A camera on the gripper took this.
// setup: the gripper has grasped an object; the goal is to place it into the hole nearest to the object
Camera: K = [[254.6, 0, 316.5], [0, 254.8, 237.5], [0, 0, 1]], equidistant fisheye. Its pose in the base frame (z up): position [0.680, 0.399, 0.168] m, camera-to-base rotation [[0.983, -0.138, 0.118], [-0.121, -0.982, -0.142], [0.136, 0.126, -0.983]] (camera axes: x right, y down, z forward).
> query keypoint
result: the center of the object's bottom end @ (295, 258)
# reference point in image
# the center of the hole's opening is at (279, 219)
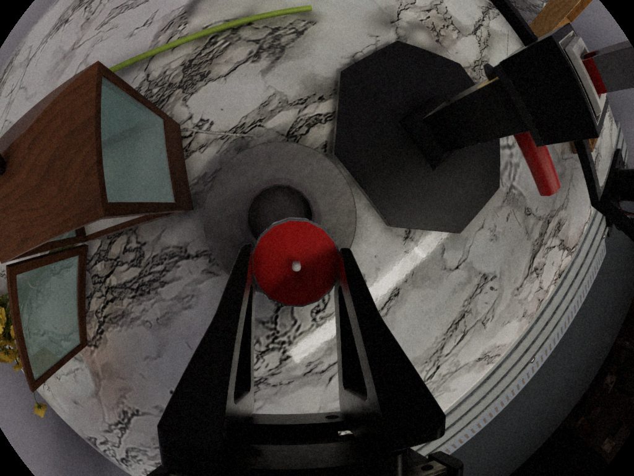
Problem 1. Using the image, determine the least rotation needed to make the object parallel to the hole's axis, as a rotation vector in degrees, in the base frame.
[1, 1, 0]
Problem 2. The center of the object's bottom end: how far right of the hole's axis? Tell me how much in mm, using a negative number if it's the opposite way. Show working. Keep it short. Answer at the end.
Leading end at (295, 258), hole at (279, 219)
Gap along the axis ≈ 25.9 mm
Pushed straight in, it lands at (292, 248)
Its miss has a component of 12.6 px right
Scale that way ≈ 1.77 px/mm
Offset = 12.6 / 1.77 = 7.1 mm
=> 7.1
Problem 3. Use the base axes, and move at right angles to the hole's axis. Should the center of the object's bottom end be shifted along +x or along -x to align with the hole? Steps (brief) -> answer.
Move right ≈ -7.1 mm, along [0.99, -0.12, 0.00]
Move down in the image ≈ -16.9 mm, along [-0.12, -0.99, 0.00]
x: -7.1 × 0.99 + -16.9 × -0.12 = -5.0 mm
=> -x
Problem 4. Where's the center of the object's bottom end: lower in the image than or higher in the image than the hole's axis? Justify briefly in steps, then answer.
Leading end at (295, 258), hole at (279, 219)
Gap along the axis ≈ 25.9 mm
Pushed straight in, it lands at (292, 248)
Its miss has a component of 29.7 px down in the image
Scale that way ≈ 1.76 px/mm
Offset = 29.7 / 1.76 = 16.9 mm
=> Lower
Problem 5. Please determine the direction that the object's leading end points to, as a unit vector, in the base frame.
[0.02, -0.01, -1.00]
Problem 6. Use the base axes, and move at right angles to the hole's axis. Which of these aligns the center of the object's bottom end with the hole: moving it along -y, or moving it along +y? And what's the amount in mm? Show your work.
Move right ≈ -7.1 mm, along [0.99, -0.12, 0.00]
Move down in the image ≈ -16.9 mm, along [-0.12, -0.99, 0.00]
y: -7.1 × -0.12 + -16.9 × -0.99 = 17.6 mm
=> +y, 17.6 mm
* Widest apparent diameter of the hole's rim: 71 px
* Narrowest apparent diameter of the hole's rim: 69 px
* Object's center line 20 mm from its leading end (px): (296, 267)
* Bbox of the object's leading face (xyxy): [254, 217, 334, 296]
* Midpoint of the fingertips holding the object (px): (295, 252)
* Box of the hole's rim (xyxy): [244, 184, 314, 254]
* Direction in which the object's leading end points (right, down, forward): [-0.12, -0.12, 0.99]
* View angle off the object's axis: 11 degrees
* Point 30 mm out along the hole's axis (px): (279, 222)
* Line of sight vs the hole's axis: 3 degrees
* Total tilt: 1 degree
